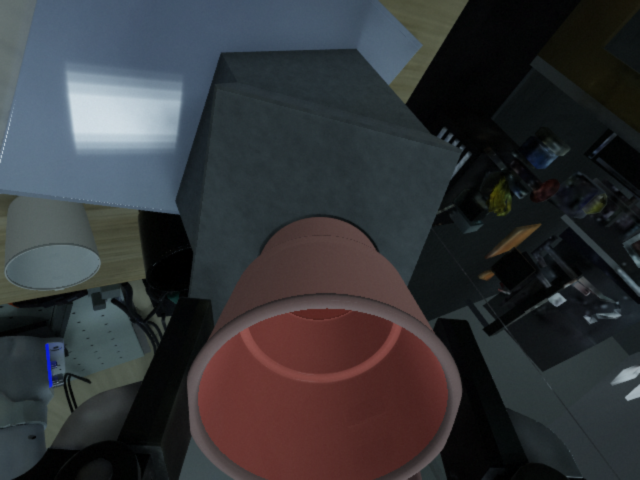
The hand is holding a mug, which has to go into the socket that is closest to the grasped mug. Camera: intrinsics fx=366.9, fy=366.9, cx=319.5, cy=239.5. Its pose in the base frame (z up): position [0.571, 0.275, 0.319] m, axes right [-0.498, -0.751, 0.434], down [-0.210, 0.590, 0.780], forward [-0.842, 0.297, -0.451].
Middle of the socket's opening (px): [318, 274]
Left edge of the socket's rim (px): [254, 275]
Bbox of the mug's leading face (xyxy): [258, 215, 378, 321]
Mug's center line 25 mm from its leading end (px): [320, 309]
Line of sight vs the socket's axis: 29 deg
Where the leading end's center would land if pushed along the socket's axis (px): [319, 268]
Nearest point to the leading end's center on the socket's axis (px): [318, 278]
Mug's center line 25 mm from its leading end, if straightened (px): [319, 309]
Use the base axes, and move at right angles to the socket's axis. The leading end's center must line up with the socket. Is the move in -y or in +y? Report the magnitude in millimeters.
1.9 mm +y
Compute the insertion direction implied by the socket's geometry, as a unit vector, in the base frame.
[-0.68, 0.04, -0.73]
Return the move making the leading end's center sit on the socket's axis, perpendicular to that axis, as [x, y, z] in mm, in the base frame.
[-1.4, 1.9, 1.4]
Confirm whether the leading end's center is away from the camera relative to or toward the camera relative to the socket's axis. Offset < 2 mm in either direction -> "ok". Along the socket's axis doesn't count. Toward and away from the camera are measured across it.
Toward
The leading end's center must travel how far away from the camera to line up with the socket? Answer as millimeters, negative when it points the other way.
2.7
